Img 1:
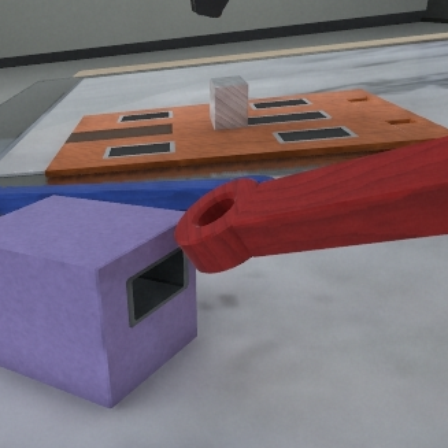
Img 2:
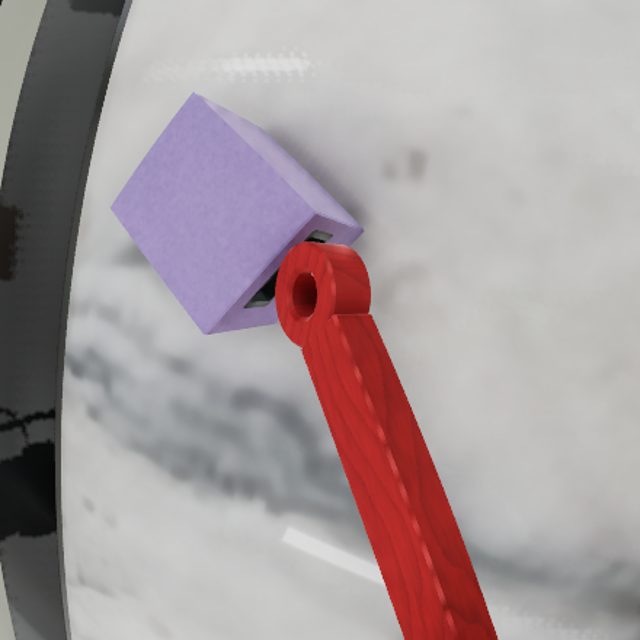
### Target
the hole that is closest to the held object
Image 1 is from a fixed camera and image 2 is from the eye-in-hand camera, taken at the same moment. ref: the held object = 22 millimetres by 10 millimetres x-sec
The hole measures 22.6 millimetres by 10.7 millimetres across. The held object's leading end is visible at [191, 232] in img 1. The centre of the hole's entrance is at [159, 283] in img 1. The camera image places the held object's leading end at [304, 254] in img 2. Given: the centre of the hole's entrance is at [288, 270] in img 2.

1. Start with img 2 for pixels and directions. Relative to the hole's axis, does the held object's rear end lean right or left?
left

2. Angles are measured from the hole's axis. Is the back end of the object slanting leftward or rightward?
It slants leftward.

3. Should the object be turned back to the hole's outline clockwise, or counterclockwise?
clockwise

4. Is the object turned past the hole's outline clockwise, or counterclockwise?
counterclockwise

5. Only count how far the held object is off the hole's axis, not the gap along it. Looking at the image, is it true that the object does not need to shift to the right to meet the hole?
Yes

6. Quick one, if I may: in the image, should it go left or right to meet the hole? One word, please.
left

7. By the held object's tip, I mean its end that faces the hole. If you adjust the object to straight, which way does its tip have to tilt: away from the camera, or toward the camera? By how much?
Toward the camera, 15 degrees

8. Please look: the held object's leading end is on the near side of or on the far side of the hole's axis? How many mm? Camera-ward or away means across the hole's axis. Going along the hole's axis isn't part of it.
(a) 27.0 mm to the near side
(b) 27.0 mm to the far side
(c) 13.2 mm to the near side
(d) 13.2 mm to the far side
c

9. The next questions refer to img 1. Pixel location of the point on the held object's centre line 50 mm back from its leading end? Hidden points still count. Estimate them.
[392, 195]

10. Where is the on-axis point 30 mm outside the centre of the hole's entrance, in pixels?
[275, 308]

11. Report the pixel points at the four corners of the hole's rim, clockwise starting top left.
[131, 280], [183, 248], [184, 286], [134, 321]

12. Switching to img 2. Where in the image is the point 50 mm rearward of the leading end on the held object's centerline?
[389, 470]

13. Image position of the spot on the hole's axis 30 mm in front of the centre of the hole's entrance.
[366, 361]

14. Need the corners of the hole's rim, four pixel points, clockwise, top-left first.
[309, 236], [326, 240], [269, 300], [249, 302]

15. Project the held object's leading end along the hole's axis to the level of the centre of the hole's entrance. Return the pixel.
[292, 242]

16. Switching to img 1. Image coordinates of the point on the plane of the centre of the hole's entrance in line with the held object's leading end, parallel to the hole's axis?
[177, 229]

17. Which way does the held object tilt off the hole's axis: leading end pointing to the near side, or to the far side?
far side

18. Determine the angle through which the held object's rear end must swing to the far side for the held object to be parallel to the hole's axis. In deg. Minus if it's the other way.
+19
